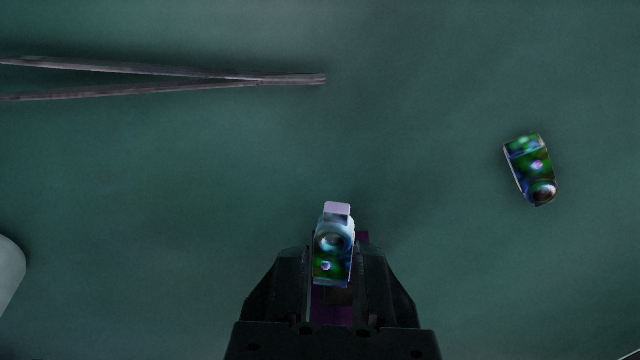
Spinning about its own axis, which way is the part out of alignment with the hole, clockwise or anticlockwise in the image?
It's out clockwise.
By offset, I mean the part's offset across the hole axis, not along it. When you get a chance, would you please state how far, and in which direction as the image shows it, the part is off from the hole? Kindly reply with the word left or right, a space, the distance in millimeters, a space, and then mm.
left 4.6 mm
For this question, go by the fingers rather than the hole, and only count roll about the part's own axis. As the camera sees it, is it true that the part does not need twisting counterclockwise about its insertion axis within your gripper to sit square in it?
No
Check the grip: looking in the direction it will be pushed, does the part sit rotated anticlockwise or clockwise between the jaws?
It sits rotated clockwise between the jaws.
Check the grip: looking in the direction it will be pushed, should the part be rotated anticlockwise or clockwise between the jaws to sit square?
It should be rotated anticlockwise between the jaws.
